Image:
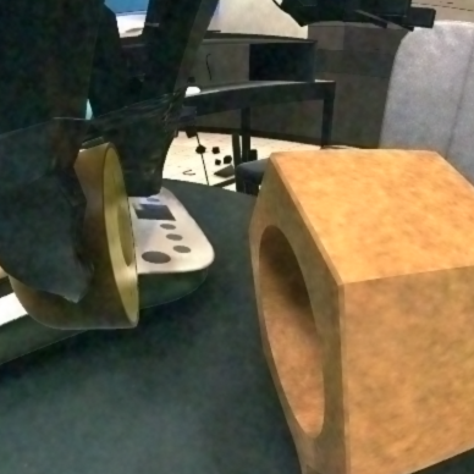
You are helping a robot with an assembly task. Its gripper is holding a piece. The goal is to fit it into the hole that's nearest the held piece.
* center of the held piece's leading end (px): [127, 233]
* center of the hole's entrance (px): [284, 331]
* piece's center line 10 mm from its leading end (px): [88, 241]

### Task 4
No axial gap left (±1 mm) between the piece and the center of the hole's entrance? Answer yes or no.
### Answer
no
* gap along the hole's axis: 32.7 mm
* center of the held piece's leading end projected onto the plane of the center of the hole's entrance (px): [259, 210]
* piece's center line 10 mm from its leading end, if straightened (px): [88, 242]

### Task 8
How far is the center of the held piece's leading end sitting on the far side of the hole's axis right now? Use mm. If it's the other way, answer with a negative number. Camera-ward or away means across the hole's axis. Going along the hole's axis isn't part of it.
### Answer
7.8

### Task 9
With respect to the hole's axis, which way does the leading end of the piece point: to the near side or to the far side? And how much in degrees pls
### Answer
1 degree to the far side

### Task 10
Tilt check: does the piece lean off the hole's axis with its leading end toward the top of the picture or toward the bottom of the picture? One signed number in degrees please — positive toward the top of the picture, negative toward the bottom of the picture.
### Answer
-1

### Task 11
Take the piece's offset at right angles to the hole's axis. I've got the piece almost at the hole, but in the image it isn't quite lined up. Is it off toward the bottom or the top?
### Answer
top
